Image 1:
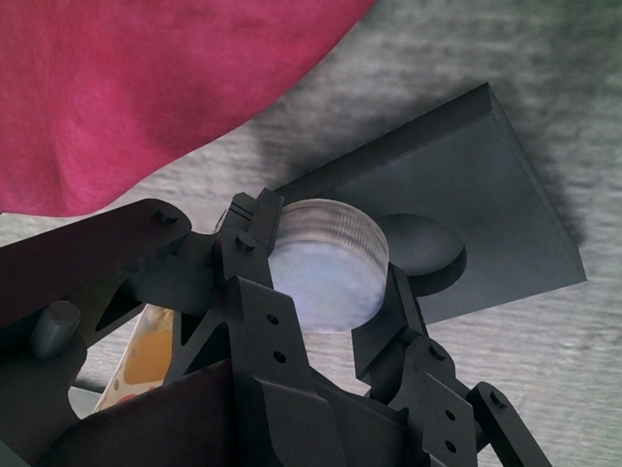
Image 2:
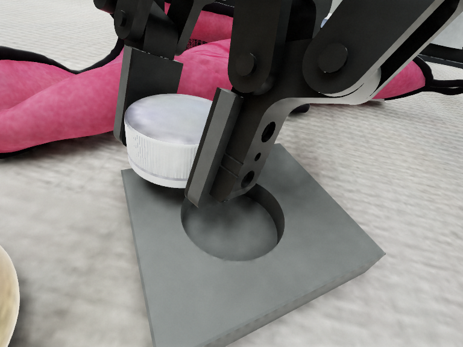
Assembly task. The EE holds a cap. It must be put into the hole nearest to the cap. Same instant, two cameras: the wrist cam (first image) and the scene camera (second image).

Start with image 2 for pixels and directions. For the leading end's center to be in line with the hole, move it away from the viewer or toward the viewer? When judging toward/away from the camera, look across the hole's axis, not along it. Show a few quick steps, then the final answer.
Image 2: leading end at [181, 154], hole at [233, 211]
Image 1: leading end at [324, 249], hole at [404, 258]
Let g be the gap along the axis, d the offset away from image 2's camera, and s the offset to the right in image 2
s ≈ -22.7 mm
In image 2 it looks 17.6 mm out along the axis: 0.63 g + 0.76 d + 0.15 s = 17.6
In image 1 it looks -1.2 mm out along the axis: 0.72 g - 0.69 d - 0.09 s = -1.2
Solving: g = 12.3 mm, d = 17.5 mm
Answer: toward
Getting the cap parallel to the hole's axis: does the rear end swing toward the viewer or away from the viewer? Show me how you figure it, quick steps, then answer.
If it were straight, the cap would be seen about 52° from end-on
It's seen about 55° from end-on
Its rear end leans 55 - 52 = 3° away from the viewer, so its leading end points toward the viewer
Answer: toward
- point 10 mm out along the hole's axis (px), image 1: [403, 280]
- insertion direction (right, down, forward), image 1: [0.17, -0.68, 0.71]
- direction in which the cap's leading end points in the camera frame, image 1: [0.15, -0.64, 0.75]
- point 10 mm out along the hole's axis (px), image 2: [237, 194]
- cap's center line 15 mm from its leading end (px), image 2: [183, 121]
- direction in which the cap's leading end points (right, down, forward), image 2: [-0.16, 0.77, 0.62]
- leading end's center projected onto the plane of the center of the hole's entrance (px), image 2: [181, 176]
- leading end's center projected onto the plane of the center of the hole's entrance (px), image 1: [329, 224]
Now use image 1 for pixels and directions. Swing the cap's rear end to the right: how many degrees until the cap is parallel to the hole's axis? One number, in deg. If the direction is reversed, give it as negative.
-1
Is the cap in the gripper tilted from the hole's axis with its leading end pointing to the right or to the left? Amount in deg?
left, 1°
